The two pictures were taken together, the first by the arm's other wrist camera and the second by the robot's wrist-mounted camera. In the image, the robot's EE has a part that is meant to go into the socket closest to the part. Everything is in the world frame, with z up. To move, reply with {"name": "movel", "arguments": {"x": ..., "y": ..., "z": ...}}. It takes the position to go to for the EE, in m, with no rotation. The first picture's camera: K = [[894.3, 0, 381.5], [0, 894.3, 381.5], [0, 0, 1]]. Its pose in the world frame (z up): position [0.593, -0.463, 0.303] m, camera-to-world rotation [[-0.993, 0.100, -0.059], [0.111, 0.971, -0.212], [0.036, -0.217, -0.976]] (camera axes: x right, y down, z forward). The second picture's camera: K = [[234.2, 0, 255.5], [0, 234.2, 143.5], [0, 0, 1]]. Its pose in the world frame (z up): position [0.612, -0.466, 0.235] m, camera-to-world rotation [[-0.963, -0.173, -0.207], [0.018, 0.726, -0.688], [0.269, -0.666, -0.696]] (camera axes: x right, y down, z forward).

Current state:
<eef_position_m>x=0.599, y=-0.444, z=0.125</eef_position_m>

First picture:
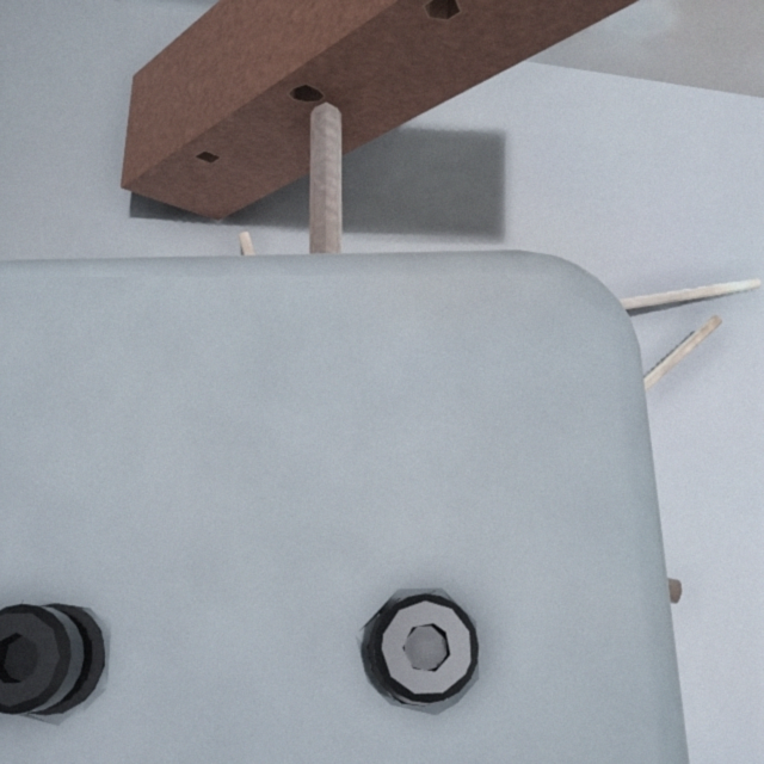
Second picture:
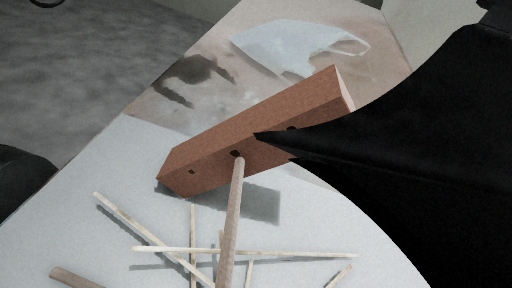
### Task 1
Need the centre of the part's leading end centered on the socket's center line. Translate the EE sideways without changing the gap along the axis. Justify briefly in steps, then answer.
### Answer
Now at x=0.599, y=-0.444, z=0.125
Move by x=0.005, y=-0.001, z=0.002
x: 0.599 + 0.005 = 0.604
y: -0.444 - 0.001 = -0.445
z: 0.125 + 0.002 = 0.127
=> {"name": "movel", "arguments": {"x": 0.604, "y": -0.445, "z": 0.127}}
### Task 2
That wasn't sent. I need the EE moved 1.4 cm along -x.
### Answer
{"name": "movel", "arguments": {"x": 0.585, "y": -0.444, "z": 0.125}}
